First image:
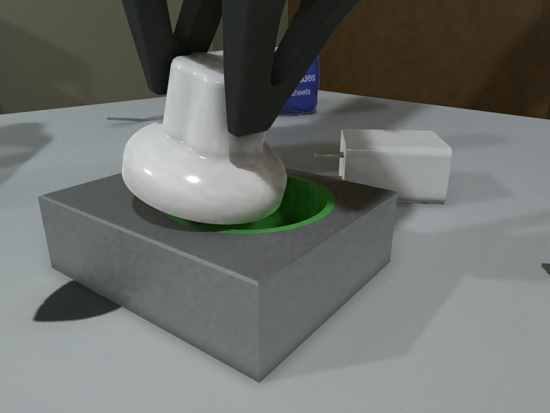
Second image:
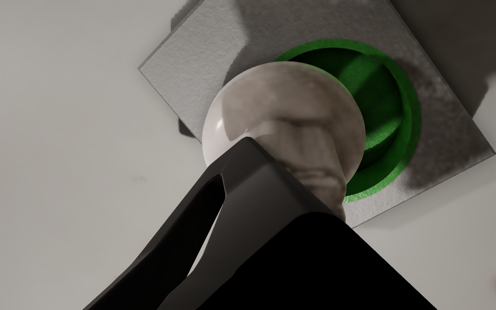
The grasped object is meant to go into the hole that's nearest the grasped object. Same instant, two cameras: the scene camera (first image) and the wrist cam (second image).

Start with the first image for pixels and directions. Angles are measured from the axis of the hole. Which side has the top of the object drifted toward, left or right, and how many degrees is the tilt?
Right, 13°
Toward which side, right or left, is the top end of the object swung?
right
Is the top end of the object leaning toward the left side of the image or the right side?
Right side
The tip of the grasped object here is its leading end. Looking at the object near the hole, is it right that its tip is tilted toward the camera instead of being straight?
No
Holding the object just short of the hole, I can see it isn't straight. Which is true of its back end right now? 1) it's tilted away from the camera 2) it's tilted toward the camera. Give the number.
2
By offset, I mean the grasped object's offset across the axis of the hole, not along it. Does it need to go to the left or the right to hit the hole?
right
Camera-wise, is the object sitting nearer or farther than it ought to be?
nearer
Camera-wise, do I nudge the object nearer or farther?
farther
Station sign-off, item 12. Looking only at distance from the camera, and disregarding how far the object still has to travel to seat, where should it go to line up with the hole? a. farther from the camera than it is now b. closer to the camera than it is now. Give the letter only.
a
